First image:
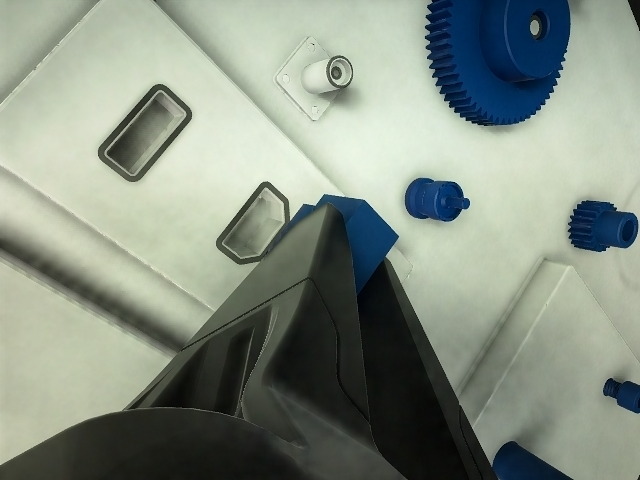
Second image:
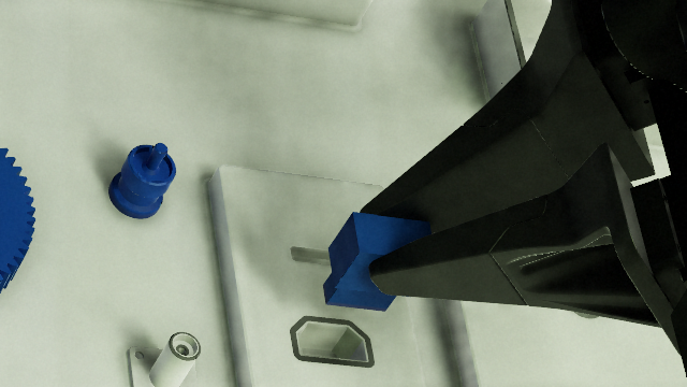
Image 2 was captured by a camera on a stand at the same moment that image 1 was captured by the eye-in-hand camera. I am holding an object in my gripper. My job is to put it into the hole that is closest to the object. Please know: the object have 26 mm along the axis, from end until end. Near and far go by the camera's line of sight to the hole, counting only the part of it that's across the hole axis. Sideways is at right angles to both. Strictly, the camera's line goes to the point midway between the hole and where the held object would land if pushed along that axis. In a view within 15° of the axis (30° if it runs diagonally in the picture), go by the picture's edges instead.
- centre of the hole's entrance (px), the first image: (258, 227)
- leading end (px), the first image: (294, 239)
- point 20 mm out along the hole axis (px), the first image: (290, 238)
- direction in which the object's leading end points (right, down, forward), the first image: [-0.49, -0.15, 0.86]
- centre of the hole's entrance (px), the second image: (331, 340)
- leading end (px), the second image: (353, 295)
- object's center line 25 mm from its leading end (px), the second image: (393, 239)
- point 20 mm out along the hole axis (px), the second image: (361, 297)
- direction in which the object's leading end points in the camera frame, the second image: [-0.39, 0.58, 0.72]
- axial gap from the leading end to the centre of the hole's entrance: 18 mm
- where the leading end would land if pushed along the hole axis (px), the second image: (326, 333)
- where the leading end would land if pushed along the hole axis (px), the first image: (266, 229)

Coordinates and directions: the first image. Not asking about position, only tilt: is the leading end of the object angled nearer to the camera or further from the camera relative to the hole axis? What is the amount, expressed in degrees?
further, 1°

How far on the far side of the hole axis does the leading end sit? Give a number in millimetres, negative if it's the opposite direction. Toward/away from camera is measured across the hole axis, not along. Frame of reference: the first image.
+2
